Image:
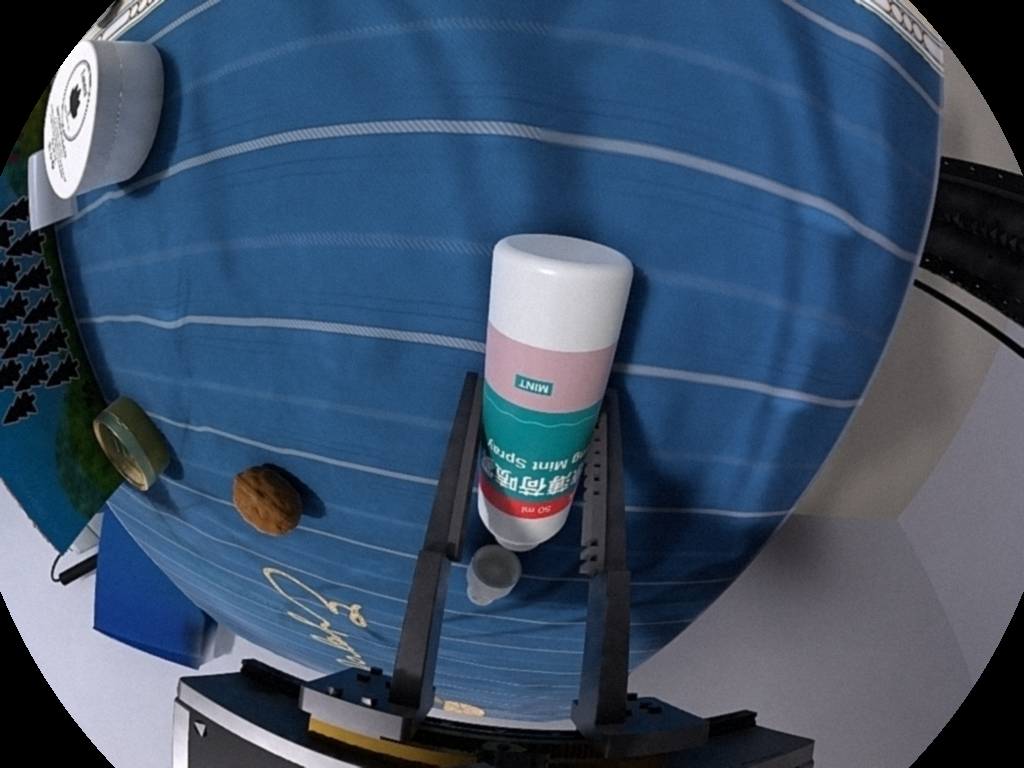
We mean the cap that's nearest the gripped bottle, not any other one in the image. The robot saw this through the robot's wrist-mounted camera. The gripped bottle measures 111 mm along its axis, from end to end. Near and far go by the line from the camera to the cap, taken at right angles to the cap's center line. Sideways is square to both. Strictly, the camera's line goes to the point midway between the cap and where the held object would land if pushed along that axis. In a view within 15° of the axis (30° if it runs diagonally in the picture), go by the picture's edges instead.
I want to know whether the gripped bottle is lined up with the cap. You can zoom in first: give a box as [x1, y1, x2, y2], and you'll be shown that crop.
[450, 360, 720, 630]
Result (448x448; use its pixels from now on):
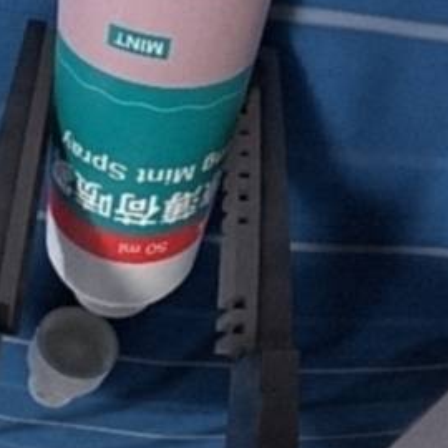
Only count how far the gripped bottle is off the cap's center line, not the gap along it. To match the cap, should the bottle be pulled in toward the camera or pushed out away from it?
Pushed out
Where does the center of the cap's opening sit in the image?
(78, 341)
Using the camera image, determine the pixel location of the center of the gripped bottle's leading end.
(113, 282)
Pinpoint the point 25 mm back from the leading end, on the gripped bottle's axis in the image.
(125, 218)
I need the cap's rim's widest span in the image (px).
75 px
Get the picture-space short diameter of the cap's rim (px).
61 px
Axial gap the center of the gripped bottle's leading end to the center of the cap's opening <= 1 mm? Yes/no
No
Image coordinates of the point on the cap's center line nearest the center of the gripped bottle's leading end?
(115, 277)
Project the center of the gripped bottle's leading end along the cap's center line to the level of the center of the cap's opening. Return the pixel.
(76, 346)
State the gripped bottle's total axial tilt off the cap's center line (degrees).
12 degrees
